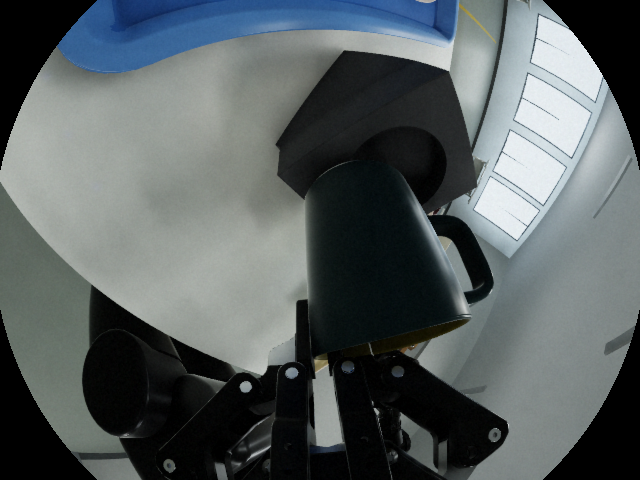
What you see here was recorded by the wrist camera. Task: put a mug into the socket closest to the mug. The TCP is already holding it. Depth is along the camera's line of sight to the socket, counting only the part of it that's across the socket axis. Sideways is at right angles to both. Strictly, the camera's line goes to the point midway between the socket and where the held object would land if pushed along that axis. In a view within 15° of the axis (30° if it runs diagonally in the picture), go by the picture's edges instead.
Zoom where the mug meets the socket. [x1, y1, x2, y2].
[190, 50, 540, 400]
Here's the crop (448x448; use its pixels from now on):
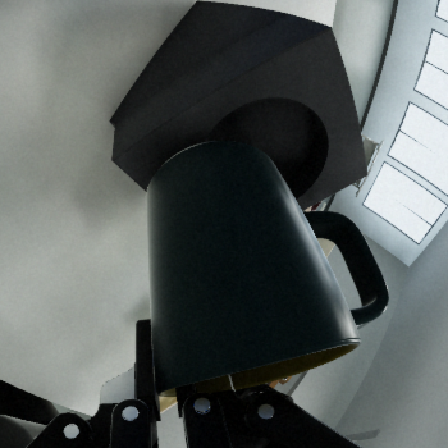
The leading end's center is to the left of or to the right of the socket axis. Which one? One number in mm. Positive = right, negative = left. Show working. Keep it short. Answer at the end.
Leading end at (212, 190), socket at (267, 163)
Gap along the axis ≈ 4.5 mm
Pushed straight in, it lands at (210, 185)
Its miss has a component of 61.0 px left
Scale that way ≈ 1.74 px/mm
Offset = 61.0 / 1.74 = 35.1 mm
Answer: -35.1
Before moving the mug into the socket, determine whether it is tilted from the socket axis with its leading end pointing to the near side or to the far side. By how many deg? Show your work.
If it were straight, the mug would be seen about 42° from end-on
It's seen about 47° from end-on
Its tail end leans 47 - 42 = 5° to the far side, so its leading end points to the near side
Answer: near side, 5°
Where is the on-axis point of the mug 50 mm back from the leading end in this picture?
(234, 268)
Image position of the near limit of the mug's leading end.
(184, 147)
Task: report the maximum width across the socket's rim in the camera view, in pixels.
138 px
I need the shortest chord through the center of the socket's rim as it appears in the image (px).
108 px
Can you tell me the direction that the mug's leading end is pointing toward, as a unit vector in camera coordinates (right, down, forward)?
[-0.11, -0.82, 0.57]
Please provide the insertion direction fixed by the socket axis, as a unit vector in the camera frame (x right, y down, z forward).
[-0.10, -0.76, 0.64]
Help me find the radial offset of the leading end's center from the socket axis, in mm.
35.1 mm
